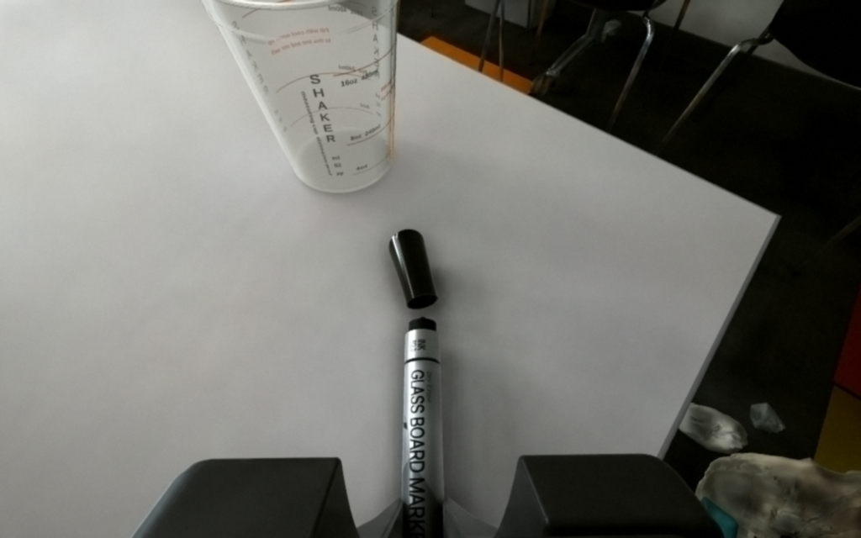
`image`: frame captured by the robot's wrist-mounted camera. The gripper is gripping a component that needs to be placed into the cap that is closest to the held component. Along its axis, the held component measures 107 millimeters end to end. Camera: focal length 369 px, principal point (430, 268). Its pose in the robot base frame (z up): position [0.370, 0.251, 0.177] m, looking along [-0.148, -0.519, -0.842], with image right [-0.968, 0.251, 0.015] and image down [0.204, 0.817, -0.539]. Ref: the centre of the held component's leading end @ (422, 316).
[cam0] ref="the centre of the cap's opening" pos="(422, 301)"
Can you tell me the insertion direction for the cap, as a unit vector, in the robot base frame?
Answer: [0.00, -1.00, 0.03]

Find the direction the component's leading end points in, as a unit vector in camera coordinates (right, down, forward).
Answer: [-0.01, -0.84, 0.54]

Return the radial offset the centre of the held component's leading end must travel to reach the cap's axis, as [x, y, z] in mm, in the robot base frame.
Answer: [-2.2, -0.1, -2.6]

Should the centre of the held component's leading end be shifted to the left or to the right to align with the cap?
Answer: Right

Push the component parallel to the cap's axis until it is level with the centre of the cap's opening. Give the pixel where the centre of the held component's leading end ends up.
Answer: (418, 300)

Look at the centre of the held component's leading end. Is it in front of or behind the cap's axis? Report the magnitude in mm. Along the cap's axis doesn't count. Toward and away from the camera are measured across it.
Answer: In front, 2.9 mm

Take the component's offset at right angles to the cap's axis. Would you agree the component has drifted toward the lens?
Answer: Yes

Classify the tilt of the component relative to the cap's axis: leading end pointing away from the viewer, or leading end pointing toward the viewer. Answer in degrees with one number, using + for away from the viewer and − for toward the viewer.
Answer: +4

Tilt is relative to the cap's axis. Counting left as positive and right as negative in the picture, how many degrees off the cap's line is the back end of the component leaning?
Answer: 13°

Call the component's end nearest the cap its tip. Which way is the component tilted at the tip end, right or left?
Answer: Right

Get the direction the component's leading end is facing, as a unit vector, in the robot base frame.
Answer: [-0.24, -0.97, 0.00]

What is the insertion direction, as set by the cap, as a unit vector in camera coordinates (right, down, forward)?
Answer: [-0.25, -0.83, 0.49]

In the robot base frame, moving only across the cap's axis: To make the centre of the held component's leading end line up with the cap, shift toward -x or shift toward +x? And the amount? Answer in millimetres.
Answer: -x, 2.2 mm

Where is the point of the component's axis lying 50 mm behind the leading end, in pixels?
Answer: (422, 427)

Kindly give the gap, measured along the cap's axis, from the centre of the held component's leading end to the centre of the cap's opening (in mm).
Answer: 9.2 mm
